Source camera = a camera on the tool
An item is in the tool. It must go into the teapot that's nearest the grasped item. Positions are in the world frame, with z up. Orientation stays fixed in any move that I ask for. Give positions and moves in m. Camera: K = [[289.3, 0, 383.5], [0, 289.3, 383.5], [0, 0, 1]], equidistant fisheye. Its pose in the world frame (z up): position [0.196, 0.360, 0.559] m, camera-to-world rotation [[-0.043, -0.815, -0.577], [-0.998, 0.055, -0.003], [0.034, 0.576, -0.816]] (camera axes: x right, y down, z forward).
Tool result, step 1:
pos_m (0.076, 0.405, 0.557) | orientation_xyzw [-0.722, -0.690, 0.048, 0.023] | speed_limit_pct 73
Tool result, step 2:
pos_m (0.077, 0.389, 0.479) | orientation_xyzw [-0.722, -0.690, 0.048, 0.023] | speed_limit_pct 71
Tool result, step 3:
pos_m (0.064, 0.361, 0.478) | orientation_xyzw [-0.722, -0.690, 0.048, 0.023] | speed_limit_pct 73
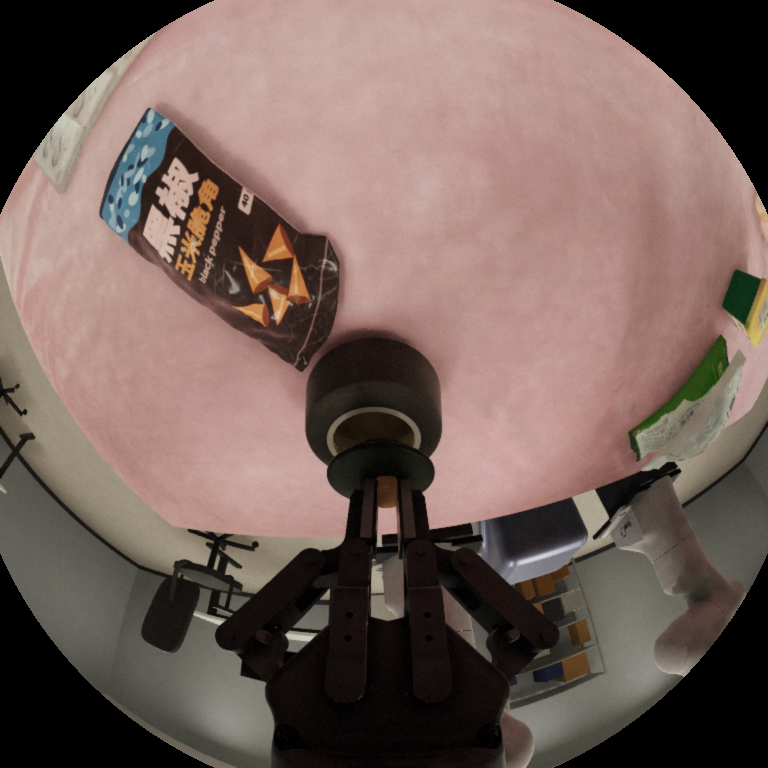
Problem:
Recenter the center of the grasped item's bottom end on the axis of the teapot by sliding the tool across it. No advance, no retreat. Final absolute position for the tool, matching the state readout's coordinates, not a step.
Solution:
(0.065, 0.365, 0.478)

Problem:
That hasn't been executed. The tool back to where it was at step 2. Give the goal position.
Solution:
(0.077, 0.389, 0.479)
